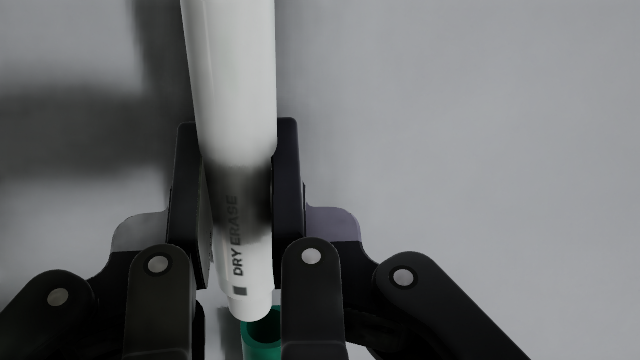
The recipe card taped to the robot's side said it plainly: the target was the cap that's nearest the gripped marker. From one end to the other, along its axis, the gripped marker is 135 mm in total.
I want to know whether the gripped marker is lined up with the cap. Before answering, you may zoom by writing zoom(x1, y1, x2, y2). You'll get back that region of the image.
zoom(130, 110, 380, 360)
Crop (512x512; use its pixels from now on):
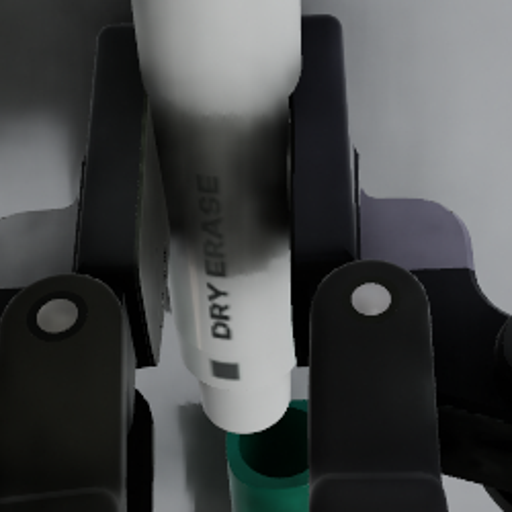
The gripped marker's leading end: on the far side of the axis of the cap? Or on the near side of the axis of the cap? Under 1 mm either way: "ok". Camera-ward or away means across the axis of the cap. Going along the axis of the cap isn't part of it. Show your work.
Leading end at (246, 399), cap at (281, 441)
Gap along the axis ≈ 23.4 mm
Pushed straight in, it lands at (252, 486)
Its miss has a component of 42.3 px to the near side
Scale that way ≈ 5.2 px/mm
Offset = 42.3 / 5.2 = 8.1 mm
Answer: near side
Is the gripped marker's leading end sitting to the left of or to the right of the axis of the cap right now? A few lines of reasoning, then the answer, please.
Leading end at (246, 399), cap at (281, 441)
Gap along the axis ≈ 23.4 mm
Pushed straight in, it lands at (252, 486)
Its miss has a component of 30.9 px left
Scale that way ≈ 6.12 px/mm
Offset = 30.9 / 6.12 = 5.0 mm
Answer: left
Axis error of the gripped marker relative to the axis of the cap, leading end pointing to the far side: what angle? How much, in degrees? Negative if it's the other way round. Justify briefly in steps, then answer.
If it were straight, the gripped marker would be seen about 36° from end-on
It's seen about 36° from end-on
Its rear end leans 36 - 36 = 0°
Answer: 0
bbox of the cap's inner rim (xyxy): [238, 406, 323, 478]
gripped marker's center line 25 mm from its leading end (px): (238, 289)
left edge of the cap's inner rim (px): (238, 445)
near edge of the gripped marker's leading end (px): (248, 436)
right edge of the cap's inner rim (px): (323, 437)
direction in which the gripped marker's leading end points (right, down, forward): [-0.03, 0.73, 0.68]
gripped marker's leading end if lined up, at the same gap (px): (277, 354)
